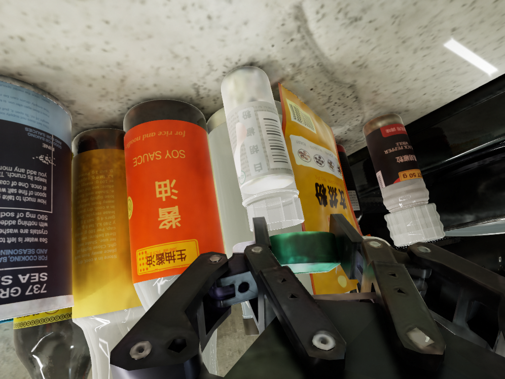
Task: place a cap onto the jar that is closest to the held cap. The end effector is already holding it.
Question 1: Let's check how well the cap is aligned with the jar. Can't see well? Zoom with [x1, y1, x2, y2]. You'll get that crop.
[250, 140, 440, 330]
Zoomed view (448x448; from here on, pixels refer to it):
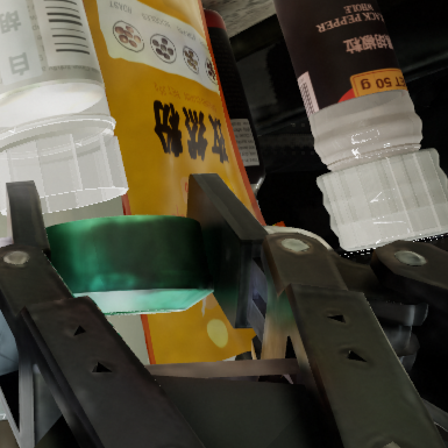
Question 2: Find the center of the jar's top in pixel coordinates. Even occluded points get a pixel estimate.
(63, 202)
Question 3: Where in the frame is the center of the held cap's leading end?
(115, 229)
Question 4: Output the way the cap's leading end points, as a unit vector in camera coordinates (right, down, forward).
[-0.04, -0.95, 0.32]
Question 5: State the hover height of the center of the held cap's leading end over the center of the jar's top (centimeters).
1.1
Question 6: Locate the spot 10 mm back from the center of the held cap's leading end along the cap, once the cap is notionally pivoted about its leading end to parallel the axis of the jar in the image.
(124, 270)
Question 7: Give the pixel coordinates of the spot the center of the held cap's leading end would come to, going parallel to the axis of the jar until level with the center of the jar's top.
(105, 185)
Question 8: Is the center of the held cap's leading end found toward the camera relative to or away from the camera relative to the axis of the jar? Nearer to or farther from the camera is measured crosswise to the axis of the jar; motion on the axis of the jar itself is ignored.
toward
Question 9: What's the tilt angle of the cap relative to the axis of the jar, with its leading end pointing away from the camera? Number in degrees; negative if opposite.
+4
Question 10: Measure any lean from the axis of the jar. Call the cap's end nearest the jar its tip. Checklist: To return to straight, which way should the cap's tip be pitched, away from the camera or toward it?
The tip should be pitched 4° toward the camera.
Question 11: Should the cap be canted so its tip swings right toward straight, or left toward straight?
Left
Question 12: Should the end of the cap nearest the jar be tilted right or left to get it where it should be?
left
